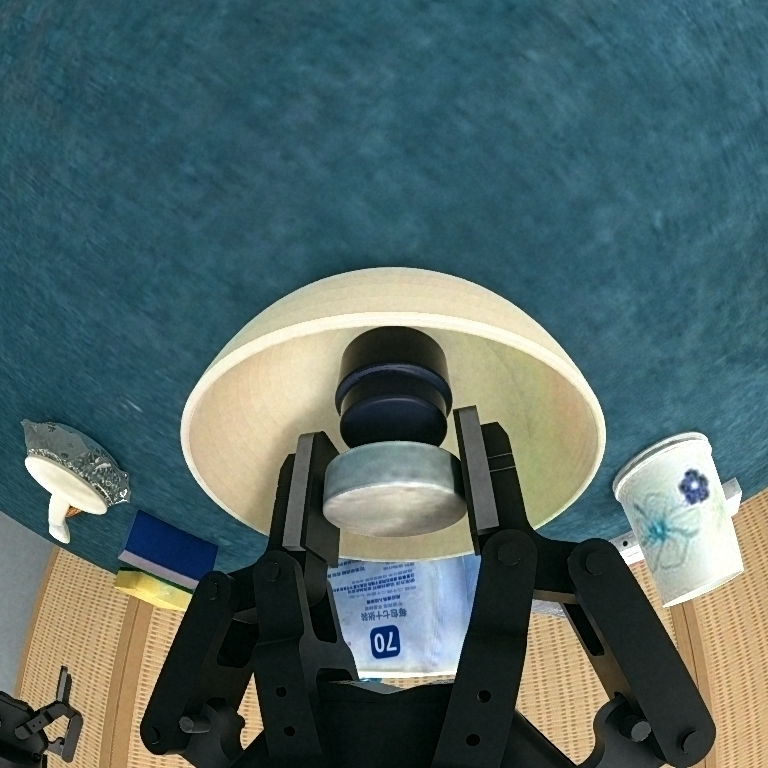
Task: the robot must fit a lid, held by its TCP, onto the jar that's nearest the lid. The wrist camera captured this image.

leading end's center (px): (394, 476)
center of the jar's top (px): (393, 435)
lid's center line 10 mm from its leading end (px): (395, 508)
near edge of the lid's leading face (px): (395, 439)
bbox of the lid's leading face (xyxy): [325, 439, 463, 503]
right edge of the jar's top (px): (447, 435)
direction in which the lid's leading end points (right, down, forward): [-0.01, -0.75, 0.66]
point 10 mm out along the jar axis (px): (393, 462)
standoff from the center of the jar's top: 15 mm
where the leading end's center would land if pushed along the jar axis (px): (395, 434)
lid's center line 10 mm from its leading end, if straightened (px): (394, 507)

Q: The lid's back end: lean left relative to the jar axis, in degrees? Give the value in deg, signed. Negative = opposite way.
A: -2

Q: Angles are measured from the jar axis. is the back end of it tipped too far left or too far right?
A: right

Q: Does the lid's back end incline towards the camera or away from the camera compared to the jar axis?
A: away

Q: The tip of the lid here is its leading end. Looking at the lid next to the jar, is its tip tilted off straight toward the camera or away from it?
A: Its tip is tilted off toward the camera.
